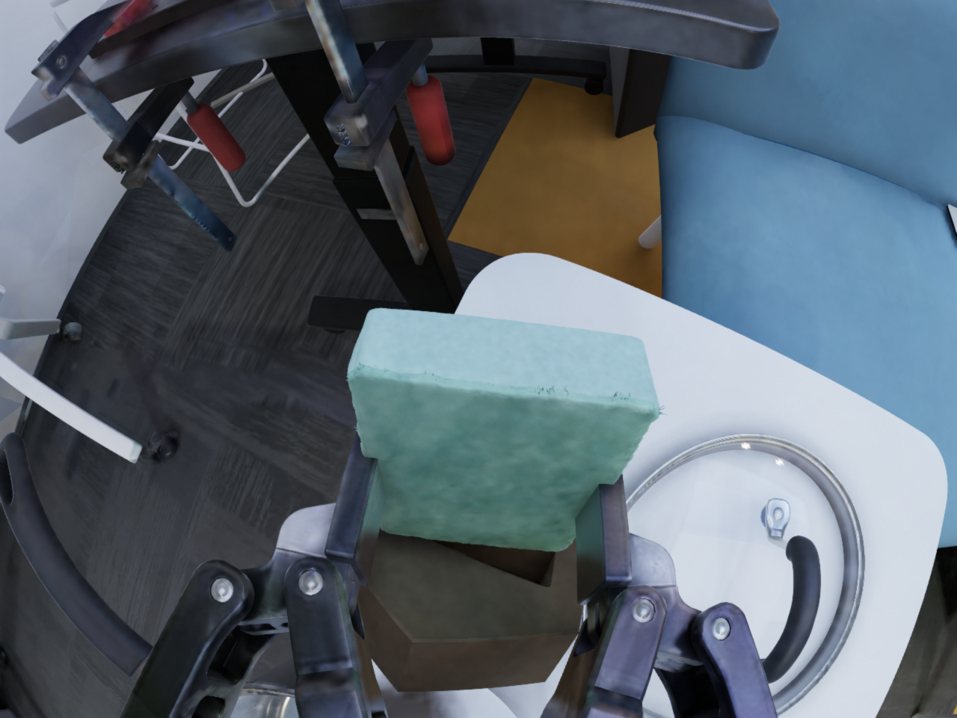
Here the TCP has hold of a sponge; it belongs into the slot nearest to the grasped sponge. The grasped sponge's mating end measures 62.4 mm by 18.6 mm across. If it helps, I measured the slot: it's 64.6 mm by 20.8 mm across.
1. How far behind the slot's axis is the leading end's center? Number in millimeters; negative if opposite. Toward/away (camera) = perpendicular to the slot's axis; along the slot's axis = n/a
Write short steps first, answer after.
Leading end at (474, 522), slot at (470, 537)
Gap along the axis ≈ 10.9 mm
Pushed straight in, it lands at (467, 545)
Its miss has a component of 8.4 px toward the viewer
Scale that way ≈ 1.81 px/mm
Offset = 8.4 / 1.81 = 4.6 mm
So: -4.6
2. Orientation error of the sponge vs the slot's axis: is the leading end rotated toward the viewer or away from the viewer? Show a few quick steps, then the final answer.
If it were straight, the sponge would be seen about 52° from end-on
It's seen about 23° from end-on
Its rear end leans 52 - 23 = 29° toward the viewer, so its leading end points away from the viewer
So: away
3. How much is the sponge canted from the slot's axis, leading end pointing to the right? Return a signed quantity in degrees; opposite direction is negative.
2
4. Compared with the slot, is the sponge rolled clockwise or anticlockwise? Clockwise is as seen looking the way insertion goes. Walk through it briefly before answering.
Across its leading end, its midline runs from (391, 513) to (557, 529)
Matched to the slot, that would run from (399, 490) to (553, 552)
So it's rolled about 18° anticlockwise
So: anticlockwise
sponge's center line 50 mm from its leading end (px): (491, 444)
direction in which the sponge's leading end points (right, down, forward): [-0.09, 0.68, 0.72]
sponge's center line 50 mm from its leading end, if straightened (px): (517, 390)
